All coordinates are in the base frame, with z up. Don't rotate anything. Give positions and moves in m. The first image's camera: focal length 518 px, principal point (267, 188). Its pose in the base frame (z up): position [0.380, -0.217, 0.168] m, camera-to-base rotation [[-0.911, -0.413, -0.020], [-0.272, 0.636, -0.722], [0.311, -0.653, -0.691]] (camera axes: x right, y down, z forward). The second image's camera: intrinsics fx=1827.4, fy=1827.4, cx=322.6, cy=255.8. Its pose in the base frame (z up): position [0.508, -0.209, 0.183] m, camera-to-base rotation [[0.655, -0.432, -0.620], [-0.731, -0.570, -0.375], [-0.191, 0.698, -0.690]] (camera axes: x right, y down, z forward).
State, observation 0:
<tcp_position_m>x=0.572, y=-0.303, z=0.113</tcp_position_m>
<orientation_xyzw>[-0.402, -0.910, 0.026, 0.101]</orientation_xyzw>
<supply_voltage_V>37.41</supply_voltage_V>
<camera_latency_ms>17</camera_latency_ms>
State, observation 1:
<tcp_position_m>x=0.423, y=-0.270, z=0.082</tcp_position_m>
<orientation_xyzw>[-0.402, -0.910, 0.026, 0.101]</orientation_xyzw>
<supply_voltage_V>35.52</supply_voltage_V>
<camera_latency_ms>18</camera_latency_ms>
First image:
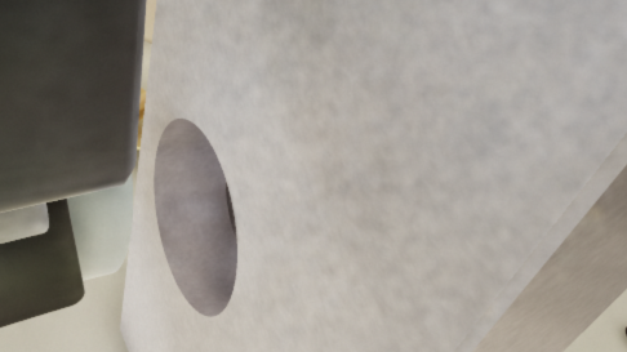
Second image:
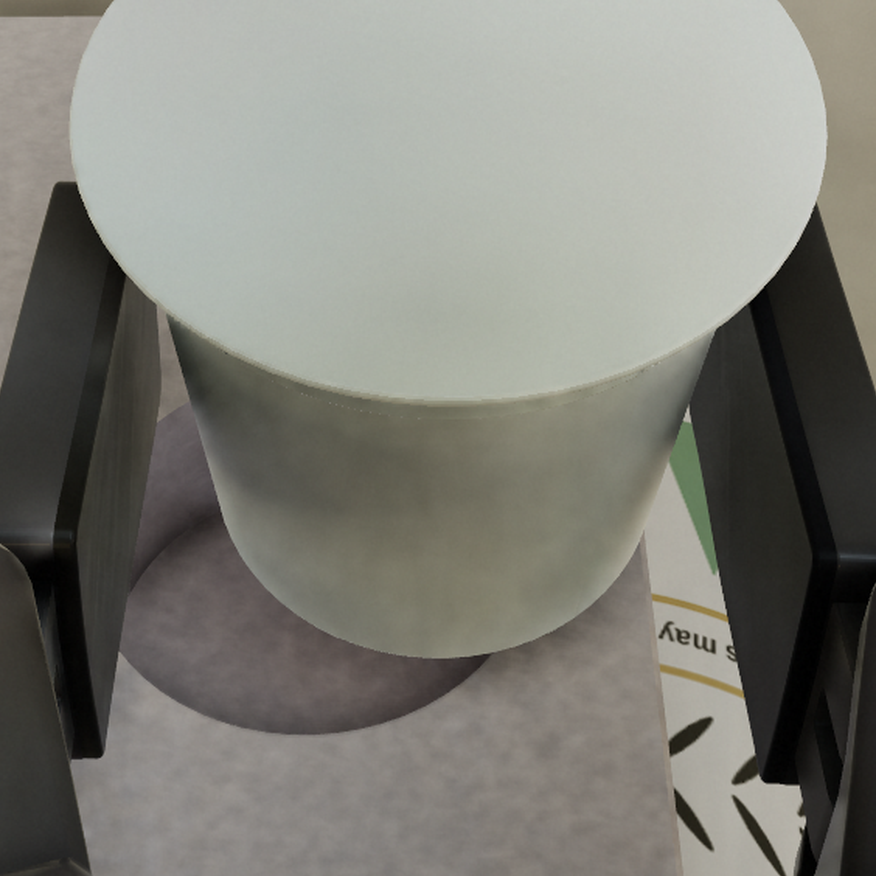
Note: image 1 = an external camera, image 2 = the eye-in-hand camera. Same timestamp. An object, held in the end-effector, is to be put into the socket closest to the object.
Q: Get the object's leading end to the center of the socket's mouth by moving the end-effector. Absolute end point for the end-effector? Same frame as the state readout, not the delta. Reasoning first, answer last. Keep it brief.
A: Now at x=0.423, y=-0.270, z=0.082
Move by x=-0.019, y=-0.002, z=-0.001
x: 0.423 - 0.019 = 0.404
y: -0.270 - 0.002 = -0.272
z: 0.082 - 0.001 = 0.081
Answer: x=0.404, y=-0.272, z=0.081
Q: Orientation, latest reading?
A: [-0.402, -0.910, 0.026, 0.101]
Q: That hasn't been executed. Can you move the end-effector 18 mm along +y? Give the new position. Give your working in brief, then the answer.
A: Now at x=0.423, y=-0.270, z=0.082
Move by x=0.000, y=0.018, z=0.000
x: 0.423 + 0.000 = 0.423
y: -0.270 + 0.018 = -0.252
z: 0.082 + 0.000 = 0.082
Answer: x=0.423, y=-0.252, z=0.082
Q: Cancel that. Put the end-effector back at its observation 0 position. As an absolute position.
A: x=0.572, y=-0.303, z=0.113
